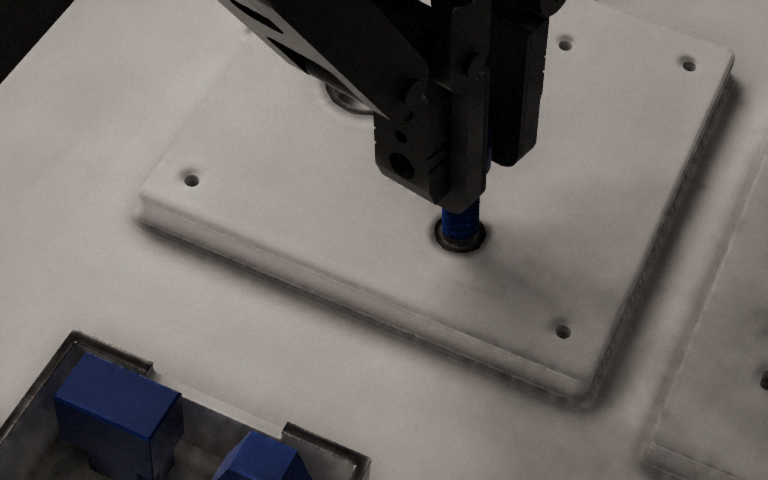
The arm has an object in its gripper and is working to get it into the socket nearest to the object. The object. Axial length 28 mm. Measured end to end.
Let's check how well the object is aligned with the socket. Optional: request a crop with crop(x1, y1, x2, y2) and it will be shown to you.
crop(420, 180, 520, 280)
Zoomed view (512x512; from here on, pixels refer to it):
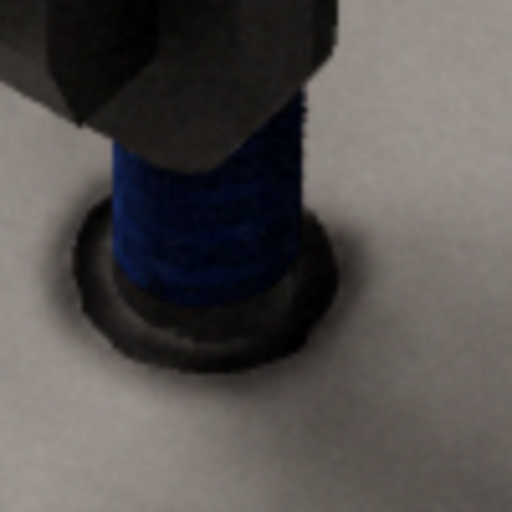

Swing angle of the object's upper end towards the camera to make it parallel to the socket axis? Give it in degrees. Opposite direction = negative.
+3

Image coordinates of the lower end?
[207, 245]

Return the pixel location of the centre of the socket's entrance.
[203, 268]

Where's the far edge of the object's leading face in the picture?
[219, 176]

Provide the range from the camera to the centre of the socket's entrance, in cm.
34.1 cm

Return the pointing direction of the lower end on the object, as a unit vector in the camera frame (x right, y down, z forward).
[0.03, 0.67, 0.74]

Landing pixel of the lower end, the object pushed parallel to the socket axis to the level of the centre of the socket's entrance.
[204, 260]
